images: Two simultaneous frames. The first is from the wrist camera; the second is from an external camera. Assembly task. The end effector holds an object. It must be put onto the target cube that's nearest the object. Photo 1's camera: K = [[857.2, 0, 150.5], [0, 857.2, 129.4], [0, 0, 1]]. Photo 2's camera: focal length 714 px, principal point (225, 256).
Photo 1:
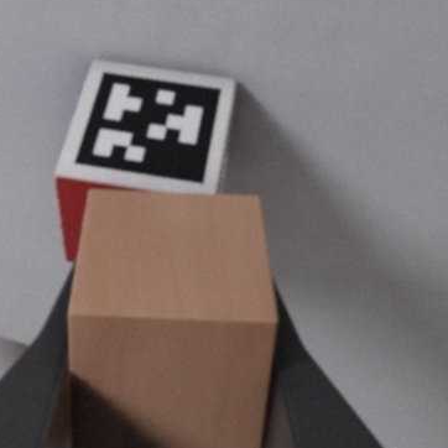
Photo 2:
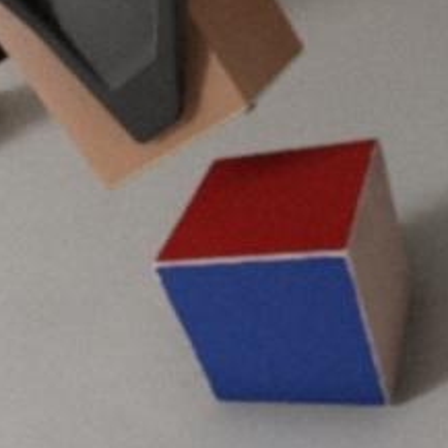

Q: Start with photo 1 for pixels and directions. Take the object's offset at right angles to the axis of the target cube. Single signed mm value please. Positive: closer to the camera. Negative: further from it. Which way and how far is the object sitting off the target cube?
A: 13.7
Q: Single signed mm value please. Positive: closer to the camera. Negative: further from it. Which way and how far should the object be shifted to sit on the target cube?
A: -13.7
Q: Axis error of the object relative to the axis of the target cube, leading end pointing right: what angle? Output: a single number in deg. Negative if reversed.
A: -6
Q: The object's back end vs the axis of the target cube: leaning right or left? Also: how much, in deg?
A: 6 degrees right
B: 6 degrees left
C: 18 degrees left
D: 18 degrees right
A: A
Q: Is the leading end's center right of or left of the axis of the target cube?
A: Right
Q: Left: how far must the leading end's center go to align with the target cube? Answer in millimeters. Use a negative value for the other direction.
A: 10.4
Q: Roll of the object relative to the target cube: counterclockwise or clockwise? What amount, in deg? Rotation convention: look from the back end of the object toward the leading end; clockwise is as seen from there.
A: Counterclockwise, 1 degree
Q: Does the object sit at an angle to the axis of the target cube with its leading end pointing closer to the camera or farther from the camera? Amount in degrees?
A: Farther, 21 degrees
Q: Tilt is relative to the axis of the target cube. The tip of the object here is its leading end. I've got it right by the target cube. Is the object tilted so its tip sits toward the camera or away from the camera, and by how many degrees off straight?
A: Tip away from the camera, 21°
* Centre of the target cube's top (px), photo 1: (133, 233)
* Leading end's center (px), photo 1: (171, 258)
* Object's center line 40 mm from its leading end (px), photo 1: (169, 385)
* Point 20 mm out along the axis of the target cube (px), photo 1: (117, 301)
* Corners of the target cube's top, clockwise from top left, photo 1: (51, 174), (215, 200), (206, 287), (63, 262)
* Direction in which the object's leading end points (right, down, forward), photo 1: [0.03, -0.49, 0.87]
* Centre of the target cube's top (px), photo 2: (269, 197)
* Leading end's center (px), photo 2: (213, 120)
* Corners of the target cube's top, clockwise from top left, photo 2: (211, 157), (381, 135), (348, 252), (148, 265)
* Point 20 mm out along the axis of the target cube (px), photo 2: (241, 111)
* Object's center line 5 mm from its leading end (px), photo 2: (200, 101)
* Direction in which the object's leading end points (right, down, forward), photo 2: [0.55, 0.79, 0.26]
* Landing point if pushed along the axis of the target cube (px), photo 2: (231, 172)
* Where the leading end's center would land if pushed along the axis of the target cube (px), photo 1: (180, 213)
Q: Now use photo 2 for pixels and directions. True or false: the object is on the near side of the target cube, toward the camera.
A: False
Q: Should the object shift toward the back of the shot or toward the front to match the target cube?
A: Toward the front
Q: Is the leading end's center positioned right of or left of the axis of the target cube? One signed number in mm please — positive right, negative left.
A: -5.9
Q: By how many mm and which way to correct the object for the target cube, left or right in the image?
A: 5.9 mm right
